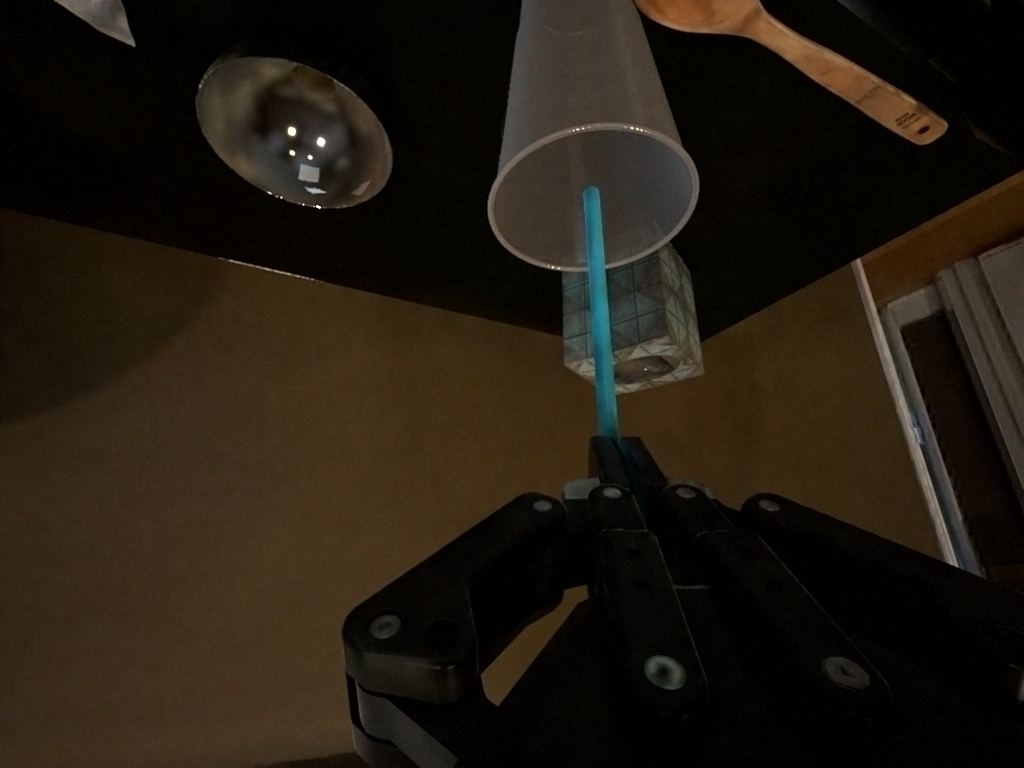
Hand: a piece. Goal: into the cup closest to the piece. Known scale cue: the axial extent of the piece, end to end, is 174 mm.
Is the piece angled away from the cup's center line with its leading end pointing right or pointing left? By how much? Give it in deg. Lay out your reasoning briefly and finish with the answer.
Leading end at [590, 191]
50 mm back along its center line: [597, 286]
If it were straight, that would be at [598, 287]
The difference has a component of 0.6 px left
At about 2.5 px/mm, that's 0.6 / 2.5 = 0.2 mm
Its rear end leans asin(0.2 / 50) = 0° that way
So: 0 degrees

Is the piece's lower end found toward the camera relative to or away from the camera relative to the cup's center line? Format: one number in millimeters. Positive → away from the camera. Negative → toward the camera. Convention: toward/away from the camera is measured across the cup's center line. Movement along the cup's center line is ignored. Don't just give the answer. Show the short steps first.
Leading end at [590, 191], cup at [590, 212]
Gap along the axis ≈ 1.4 mm
Pushed straight in, it lands at [590, 188]
Its miss has a component of 24.1 px toward the camera
Scale that way ≈ 1.52 px/mm
Offset = 24.1 / 1.52 = 15.9 mm
So: -15.9

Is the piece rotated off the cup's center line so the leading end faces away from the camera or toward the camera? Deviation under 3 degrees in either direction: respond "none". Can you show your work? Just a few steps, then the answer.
Leading end at [590, 191]
50 mm back along its center line: [597, 286]
If it were straight, that would be at [598, 287]
The difference has a component of 0.5 px toward the camera
At about 1.33 px/mm, that's 0.5 / 1.33 = 0.4 mm
Its rear end leans asin(0.4 / 50) = 0° that way
So: none

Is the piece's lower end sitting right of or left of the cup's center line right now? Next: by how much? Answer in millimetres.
0.9 mm right
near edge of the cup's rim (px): [584, 132]
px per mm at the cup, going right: 2.1
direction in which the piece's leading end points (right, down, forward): [0.00, -0.93, 0.38]
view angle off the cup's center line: 50 degrees
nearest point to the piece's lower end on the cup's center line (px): [590, 215]
